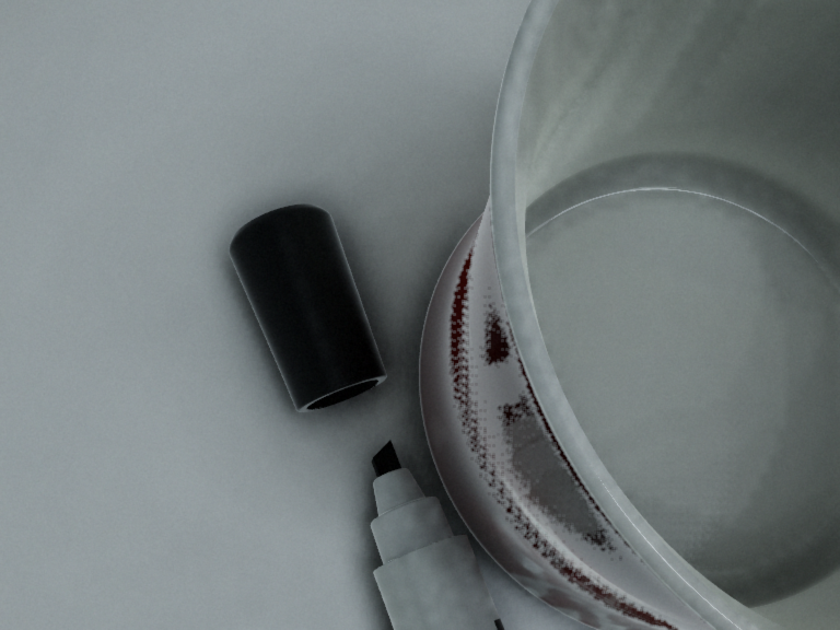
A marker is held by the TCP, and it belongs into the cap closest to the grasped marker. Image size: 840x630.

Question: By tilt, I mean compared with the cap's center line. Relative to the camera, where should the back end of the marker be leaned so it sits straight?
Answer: Away from the camera
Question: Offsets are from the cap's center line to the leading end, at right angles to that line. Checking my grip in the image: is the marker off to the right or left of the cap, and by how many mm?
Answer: Right, 3.3 mm
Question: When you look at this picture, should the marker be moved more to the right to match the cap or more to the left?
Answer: left
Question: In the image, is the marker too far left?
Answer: No
